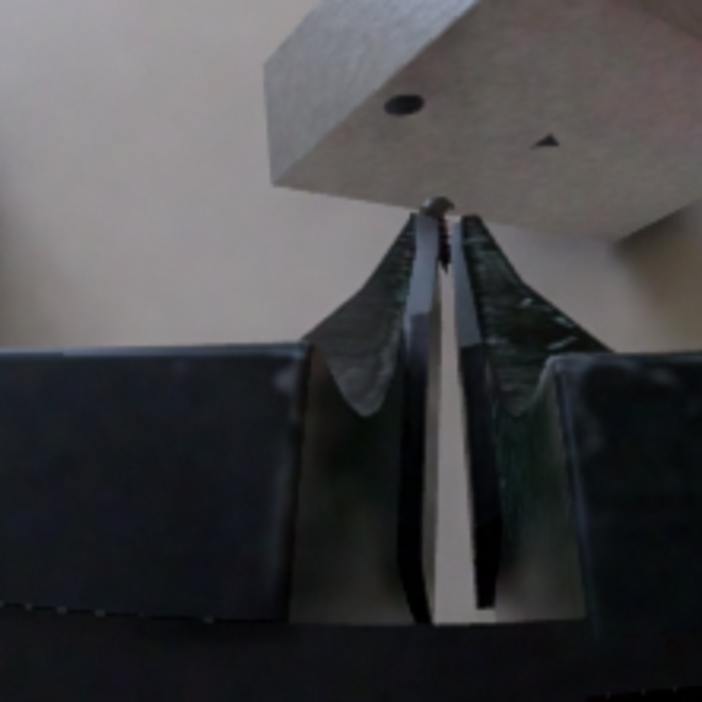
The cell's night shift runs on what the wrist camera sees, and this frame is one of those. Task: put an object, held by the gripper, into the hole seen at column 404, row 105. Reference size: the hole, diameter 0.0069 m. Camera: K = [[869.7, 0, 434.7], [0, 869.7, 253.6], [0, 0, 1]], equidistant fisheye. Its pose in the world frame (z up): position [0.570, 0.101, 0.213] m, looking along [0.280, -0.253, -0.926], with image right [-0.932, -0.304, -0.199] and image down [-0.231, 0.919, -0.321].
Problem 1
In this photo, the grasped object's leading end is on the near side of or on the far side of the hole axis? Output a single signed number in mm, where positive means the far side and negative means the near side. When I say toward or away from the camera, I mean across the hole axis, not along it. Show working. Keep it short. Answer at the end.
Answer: Leading end at x=434, y=200, hole at x=404, y=105
Gap along the axis ≈ 12.6 mm
Pushed straight in, it lands at x=424, y=135
Its miss has a component of 33.2 px to the far side
Scale that way ≈ 2.87 px/mm
Offset = 33.2 / 2.87 = 11.6 mm
So: 11.6
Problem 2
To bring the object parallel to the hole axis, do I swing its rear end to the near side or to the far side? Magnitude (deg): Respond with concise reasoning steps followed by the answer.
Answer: If it were straight, the object would be seen about 66° from end-on
It's seen about 78° from end-on
Its rear end leans 78 - 66 = 12° to the far side, so its leading end points to the near side
So: Near side, 12°
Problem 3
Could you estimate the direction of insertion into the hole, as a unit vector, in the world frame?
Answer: [0.45, -0.89, 0.00]
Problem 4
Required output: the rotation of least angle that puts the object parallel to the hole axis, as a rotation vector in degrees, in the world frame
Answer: [11, 6, 2]
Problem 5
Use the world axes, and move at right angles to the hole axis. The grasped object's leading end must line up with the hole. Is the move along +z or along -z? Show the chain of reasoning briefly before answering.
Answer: Move right ≈ -2.6 mm, along [-0.88, -0.44, -0.15]
Move to the far side ≈ -11.5 mm, along [0.13, 0.07, -0.99]
z: -2.6 × -0.15 + -11.5 × -0.99 = 11.8 mm
So: +z
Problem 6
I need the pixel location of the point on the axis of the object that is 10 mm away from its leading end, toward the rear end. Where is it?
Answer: x=444, y=257
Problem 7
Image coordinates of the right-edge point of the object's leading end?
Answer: x=453, y=197
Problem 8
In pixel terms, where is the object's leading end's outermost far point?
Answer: x=435, y=203
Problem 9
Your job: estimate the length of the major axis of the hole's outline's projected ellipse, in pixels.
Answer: 42 px
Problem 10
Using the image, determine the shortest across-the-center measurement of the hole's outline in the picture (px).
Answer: 21 px
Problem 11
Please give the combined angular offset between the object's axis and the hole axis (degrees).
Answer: 12°
